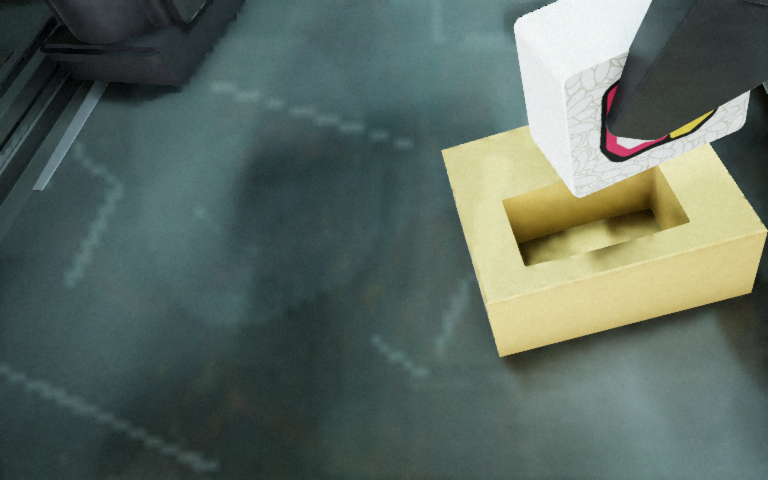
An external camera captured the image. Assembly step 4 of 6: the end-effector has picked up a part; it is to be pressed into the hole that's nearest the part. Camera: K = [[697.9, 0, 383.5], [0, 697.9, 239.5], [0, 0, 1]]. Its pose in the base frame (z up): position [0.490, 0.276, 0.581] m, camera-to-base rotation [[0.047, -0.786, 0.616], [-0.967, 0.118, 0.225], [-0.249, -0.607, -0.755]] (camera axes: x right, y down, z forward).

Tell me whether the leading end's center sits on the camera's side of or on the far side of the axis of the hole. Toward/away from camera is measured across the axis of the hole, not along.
Far side
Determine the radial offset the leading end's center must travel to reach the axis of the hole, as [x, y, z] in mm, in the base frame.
[-1.3, 8.9, 0.0]
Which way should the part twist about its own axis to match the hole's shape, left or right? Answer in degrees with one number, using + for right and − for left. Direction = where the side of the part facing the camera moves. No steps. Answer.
-9.2
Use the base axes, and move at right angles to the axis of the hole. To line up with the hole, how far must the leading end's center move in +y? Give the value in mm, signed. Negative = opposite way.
8.9
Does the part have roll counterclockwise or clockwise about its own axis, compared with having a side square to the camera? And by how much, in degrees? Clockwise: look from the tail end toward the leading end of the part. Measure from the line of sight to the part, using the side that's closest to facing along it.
29.5° counterclockwise
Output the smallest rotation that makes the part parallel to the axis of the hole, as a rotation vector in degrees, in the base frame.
[1, 0, 0]
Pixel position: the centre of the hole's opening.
[591, 210]
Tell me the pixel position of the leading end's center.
[632, 134]
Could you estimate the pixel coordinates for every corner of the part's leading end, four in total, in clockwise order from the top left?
[531, 140], [685, 73], [744, 127], [574, 201]
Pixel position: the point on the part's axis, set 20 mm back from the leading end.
[632, 56]
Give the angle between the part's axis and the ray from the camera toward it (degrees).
45.2
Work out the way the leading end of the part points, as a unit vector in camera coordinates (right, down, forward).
[0.27, 0.60, 0.75]
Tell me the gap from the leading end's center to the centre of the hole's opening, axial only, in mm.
21.2
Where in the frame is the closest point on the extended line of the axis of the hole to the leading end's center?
[588, 145]
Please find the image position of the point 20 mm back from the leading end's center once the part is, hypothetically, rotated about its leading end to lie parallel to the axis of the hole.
[634, 55]
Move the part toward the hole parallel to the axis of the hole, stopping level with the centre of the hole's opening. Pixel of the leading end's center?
[630, 201]
